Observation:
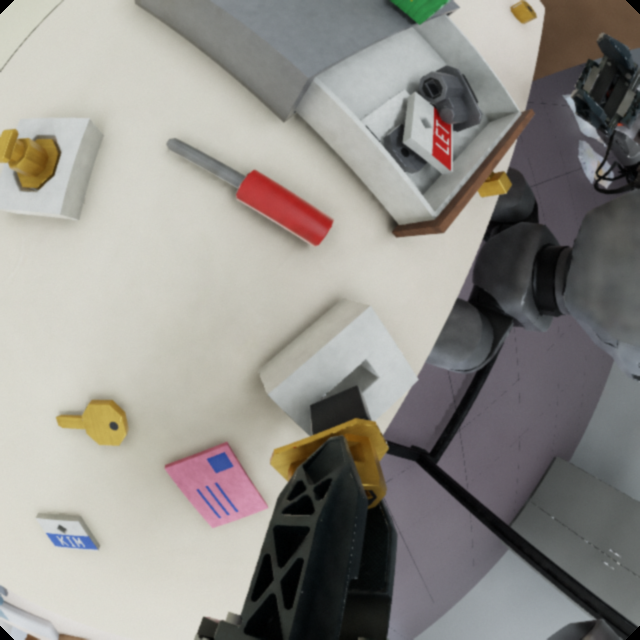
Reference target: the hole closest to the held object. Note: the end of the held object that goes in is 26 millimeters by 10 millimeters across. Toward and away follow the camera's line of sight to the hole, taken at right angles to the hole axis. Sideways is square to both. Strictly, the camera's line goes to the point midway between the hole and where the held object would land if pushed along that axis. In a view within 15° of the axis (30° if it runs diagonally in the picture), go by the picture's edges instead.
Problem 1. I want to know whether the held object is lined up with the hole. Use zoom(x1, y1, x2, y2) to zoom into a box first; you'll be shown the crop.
zoom(260, 310, 440, 490)
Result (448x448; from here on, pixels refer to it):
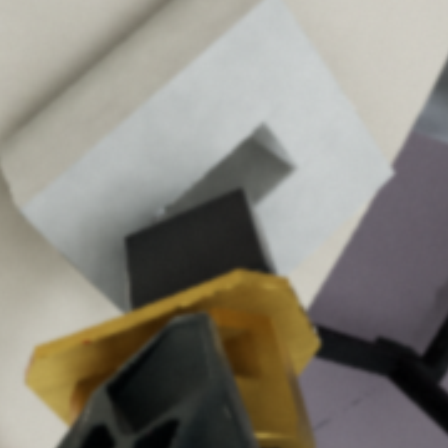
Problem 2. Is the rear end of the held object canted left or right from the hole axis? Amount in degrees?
19° left
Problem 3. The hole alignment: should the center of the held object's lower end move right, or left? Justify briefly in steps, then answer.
Leading end at (191, 226), hole at (227, 193)
Gap along the axis ≈ 5.1 mm
Pushed straight in, it lands at (181, 216)
Its miss has a component of 48.4 px left
Scale that way ≈ 4.88 px/mm
Offset = 48.4 / 4.88 = 9.9 mm
Answer: Right
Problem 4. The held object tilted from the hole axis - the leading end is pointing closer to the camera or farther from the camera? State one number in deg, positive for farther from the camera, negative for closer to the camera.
-2
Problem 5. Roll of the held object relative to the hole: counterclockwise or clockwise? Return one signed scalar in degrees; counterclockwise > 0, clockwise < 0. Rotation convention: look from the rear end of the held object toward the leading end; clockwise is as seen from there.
-9
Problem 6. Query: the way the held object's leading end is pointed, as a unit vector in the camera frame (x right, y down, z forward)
[-0.08, -0.42, 0.90]
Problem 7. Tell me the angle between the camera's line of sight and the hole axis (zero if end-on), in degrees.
34
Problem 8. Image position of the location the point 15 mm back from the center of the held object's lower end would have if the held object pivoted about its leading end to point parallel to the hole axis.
(221, 260)
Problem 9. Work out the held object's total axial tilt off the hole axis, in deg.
20
